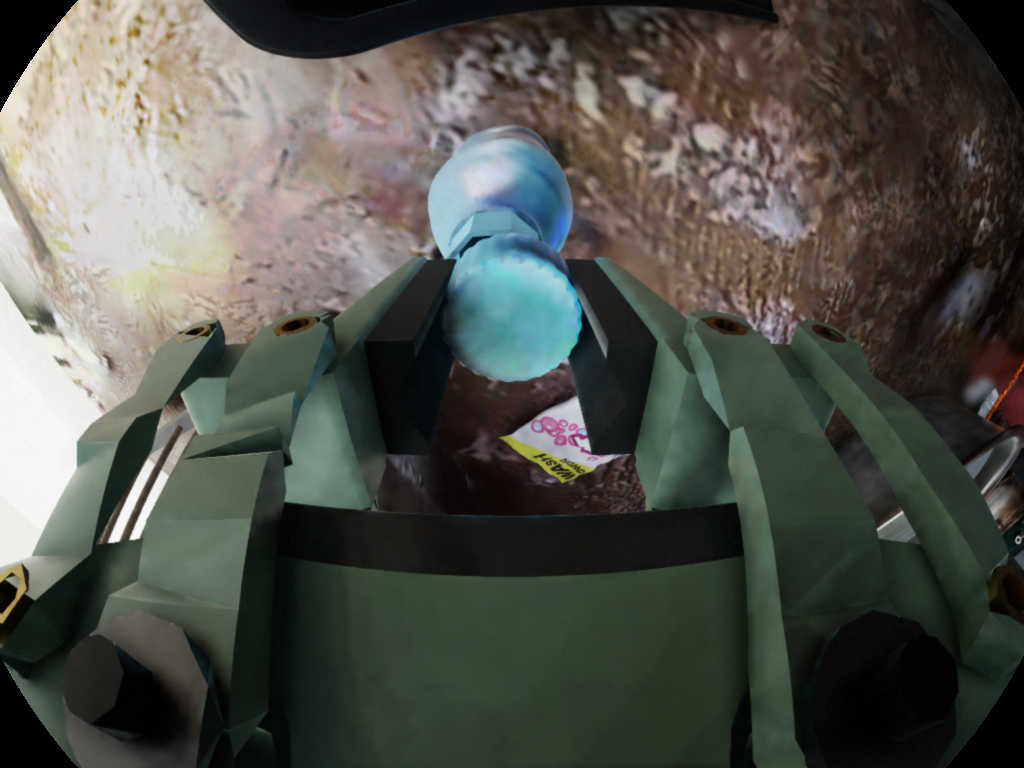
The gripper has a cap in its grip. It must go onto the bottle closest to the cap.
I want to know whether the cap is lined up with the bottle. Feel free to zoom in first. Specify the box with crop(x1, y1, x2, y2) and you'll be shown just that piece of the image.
crop(400, 160, 610, 370)
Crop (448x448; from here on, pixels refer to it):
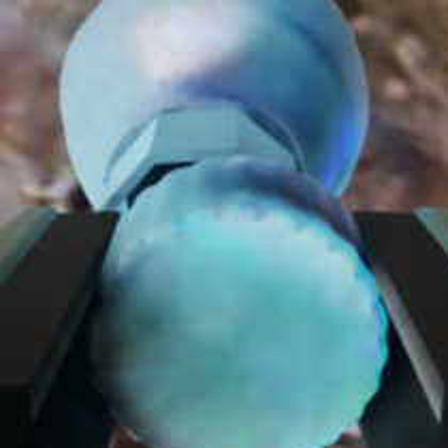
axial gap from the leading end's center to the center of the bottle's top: 3.5 mm
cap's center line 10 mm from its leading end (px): (237, 315)
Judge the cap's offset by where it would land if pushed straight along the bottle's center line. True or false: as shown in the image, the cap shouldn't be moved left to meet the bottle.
False
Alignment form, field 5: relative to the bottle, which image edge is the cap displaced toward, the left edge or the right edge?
Right edge
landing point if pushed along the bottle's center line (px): (237, 266)
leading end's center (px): (237, 280)
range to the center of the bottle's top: 10.5 cm
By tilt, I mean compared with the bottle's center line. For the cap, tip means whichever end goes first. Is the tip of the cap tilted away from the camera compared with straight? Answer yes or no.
yes
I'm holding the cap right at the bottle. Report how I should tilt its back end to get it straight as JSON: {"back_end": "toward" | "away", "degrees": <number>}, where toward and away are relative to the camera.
{"back_end": "away", "degrees": 5}
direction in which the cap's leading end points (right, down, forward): [0.00, -0.59, 0.81]
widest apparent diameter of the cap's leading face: 263 px
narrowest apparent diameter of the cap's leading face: 240 px
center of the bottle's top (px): (201, 244)
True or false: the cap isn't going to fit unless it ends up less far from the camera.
True
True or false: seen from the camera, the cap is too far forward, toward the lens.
False
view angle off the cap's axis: 23 degrees
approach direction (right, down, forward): [-0.01, -0.66, 0.75]
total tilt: 5 degrees
